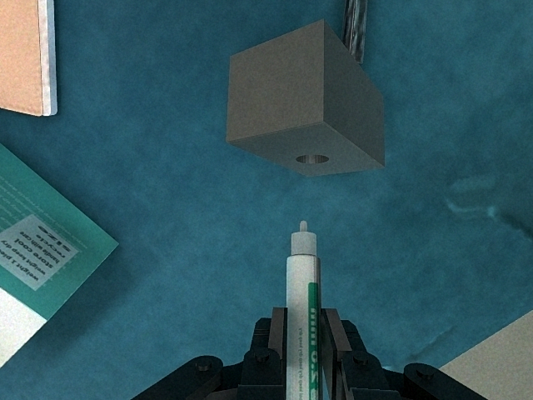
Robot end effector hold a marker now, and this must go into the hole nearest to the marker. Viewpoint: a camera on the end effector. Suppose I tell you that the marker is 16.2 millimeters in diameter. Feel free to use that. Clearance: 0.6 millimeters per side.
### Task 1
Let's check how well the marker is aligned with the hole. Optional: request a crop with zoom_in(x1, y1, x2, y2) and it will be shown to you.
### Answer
zoom_in(170, 110, 400, 340)
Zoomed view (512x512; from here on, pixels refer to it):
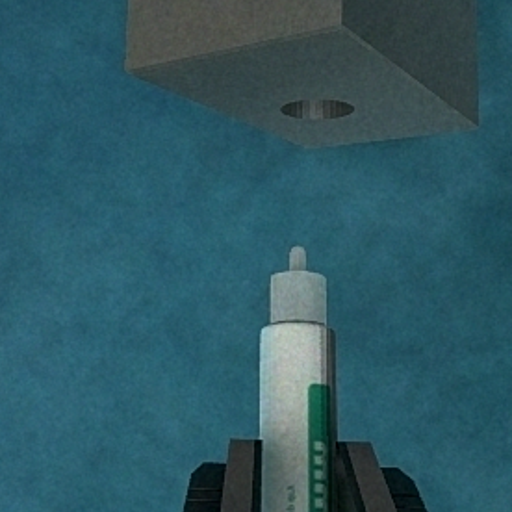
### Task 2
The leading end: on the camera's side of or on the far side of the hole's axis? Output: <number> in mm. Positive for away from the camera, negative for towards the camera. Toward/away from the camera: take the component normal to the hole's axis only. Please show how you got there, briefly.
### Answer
Leading end at [297, 246], hole at [317, 109]
Gap along the axis ≈ 32.4 mm
Pushed straight in, it lands at [299, 108]
Its miss has a component of 2.0 px towards the camera
Scale that way ≈ 1.17 px/mm
Offset = 2.0 / 1.17 = 1.7 mm
Answer: -1.7
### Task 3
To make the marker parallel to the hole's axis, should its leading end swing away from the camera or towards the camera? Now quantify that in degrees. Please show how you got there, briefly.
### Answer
If it were straight, the marker would be seen about 84° from end-on
It's seen about 73° from end-on
Its tail end leans 84 - 73 = 11° towards the camera, so its leading end points away from the camera
Answer: 11° towards
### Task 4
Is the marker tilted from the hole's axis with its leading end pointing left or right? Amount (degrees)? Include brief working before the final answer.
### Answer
Leading end at [297, 246]
50 mm back along its center line: [298, 480]
If it were straight, that would be at [294, 475]
The difference has a component of 4.4 px right
At about 4.78 px/mm, that's 4.4 / 4.78 = 0.9 mm
Its tail end leans asin(0.9 / 50) = 1° that way, so its leading end points left
Answer: 1° left
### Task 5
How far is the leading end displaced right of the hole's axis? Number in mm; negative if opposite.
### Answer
-4.1
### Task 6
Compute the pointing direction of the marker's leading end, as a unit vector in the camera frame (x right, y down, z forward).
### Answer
[0.03, -0.94, 0.35]
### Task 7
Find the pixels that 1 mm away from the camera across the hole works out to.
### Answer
1.2
